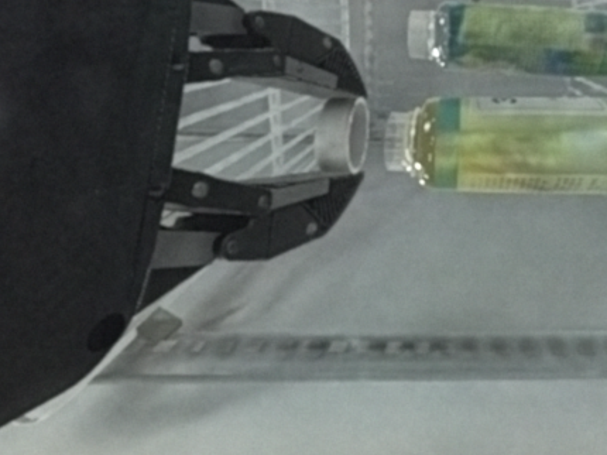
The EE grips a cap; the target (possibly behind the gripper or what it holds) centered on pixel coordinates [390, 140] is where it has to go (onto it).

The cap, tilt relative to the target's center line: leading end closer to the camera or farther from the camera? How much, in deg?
1 deg farther
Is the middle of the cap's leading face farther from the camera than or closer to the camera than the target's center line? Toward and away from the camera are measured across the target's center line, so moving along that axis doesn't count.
closer
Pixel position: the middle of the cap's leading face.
(359, 134)
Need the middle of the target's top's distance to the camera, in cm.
20.4 cm
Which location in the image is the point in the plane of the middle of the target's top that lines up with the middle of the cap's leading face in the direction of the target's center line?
(383, 135)
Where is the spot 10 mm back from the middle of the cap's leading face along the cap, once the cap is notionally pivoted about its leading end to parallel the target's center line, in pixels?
(339, 134)
